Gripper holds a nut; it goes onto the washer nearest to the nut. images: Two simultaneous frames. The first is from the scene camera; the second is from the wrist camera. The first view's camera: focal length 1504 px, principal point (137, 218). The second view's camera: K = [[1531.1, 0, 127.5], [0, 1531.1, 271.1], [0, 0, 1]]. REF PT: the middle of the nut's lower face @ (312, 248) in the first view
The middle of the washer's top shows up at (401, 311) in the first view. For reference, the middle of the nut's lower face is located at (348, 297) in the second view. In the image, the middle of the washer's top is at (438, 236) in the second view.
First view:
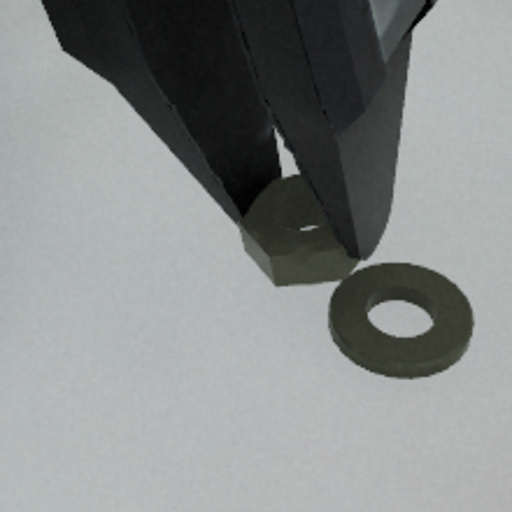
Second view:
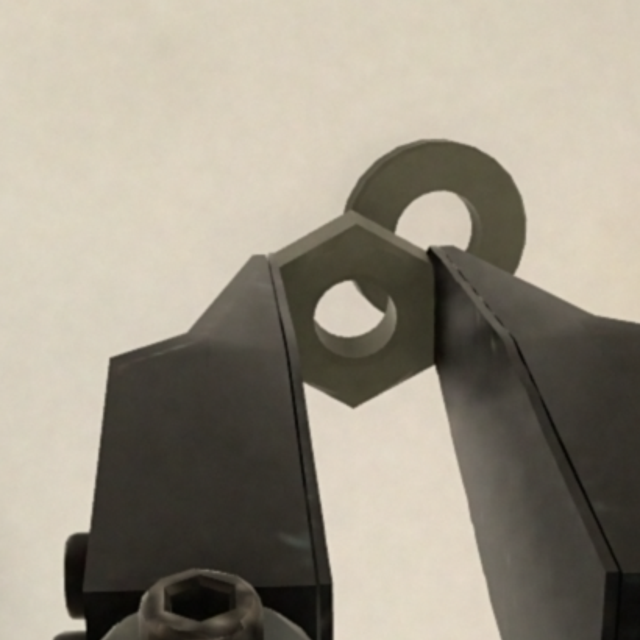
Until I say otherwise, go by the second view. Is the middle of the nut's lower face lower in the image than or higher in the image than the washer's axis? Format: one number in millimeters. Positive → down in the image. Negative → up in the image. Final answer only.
4
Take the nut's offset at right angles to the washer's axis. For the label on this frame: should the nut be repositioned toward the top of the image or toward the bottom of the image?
Top
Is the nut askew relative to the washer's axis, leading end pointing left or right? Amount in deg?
right, 12°
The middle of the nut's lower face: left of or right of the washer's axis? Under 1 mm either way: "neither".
left
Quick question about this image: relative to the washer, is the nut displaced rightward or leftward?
It's displaced leftward.
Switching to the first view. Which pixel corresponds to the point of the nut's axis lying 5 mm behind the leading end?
(305, 217)
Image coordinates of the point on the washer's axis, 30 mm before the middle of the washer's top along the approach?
(428, 121)
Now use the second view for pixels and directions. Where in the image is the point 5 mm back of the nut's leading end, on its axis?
(354, 315)
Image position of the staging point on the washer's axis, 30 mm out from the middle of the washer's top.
(584, 312)
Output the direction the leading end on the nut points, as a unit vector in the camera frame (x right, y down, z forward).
[0.04, -0.28, 0.96]
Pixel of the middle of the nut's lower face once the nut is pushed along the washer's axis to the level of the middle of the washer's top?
(323, 279)
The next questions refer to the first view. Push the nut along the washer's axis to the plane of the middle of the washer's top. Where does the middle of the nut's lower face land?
(309, 291)
